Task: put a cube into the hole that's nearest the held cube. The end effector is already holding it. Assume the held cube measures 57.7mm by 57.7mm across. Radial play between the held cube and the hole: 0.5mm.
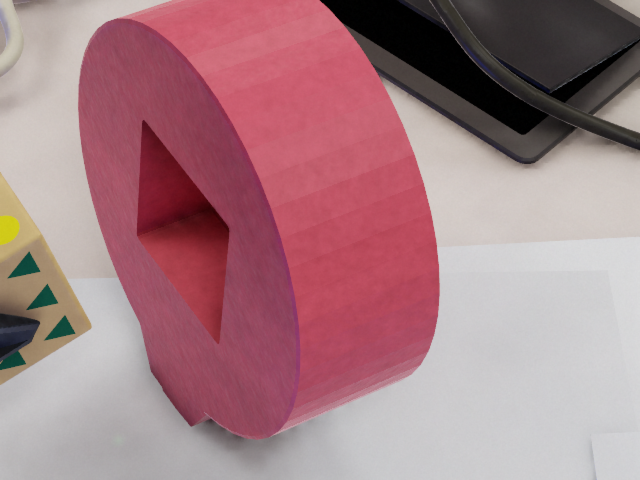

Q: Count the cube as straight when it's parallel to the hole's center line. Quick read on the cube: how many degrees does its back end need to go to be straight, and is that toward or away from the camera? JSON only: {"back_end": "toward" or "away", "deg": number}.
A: {"back_end": "toward", "deg": 16}
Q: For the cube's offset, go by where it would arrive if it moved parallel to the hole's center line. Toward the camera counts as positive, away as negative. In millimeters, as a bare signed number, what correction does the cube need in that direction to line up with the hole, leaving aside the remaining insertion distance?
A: -3.4
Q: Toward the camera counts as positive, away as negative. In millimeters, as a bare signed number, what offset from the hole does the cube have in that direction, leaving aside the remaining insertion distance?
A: 3.4
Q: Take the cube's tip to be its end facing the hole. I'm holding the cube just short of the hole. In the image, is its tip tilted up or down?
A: Up
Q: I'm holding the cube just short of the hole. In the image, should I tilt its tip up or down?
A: Down
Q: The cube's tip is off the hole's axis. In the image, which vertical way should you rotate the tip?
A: Down
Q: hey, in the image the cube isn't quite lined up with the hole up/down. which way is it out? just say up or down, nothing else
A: up
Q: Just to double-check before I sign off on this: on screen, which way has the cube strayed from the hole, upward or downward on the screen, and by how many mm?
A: Upward, 19.7 mm
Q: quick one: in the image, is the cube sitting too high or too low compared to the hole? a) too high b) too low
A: a
